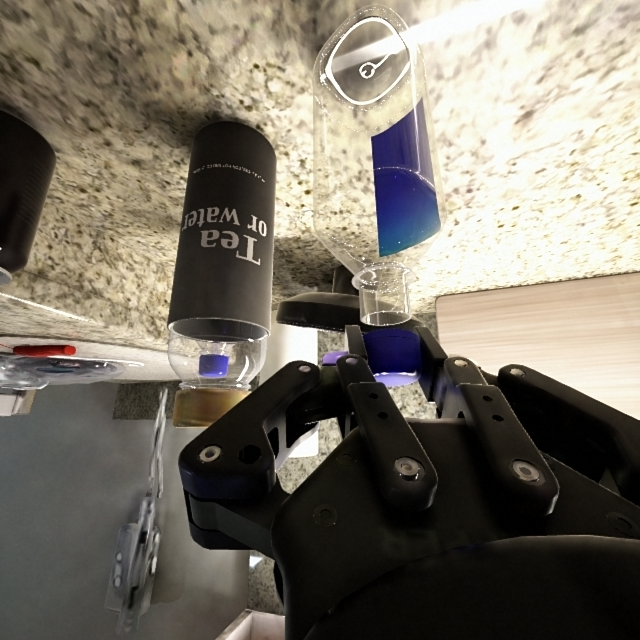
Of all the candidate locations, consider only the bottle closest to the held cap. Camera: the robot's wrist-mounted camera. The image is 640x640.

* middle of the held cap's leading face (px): (387, 340)
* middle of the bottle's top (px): (385, 318)
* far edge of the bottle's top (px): (386, 325)
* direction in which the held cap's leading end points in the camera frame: [0.02, -0.90, 0.44]
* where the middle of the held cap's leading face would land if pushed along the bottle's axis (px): (386, 319)

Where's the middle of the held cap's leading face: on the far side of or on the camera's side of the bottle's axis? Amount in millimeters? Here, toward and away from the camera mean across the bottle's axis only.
far side, 1.7 mm

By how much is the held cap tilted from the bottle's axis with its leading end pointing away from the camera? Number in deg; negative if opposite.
9.0

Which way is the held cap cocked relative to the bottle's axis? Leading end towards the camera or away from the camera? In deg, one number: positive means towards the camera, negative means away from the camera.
-9.0

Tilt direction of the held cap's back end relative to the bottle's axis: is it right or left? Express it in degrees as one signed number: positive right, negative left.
0.0
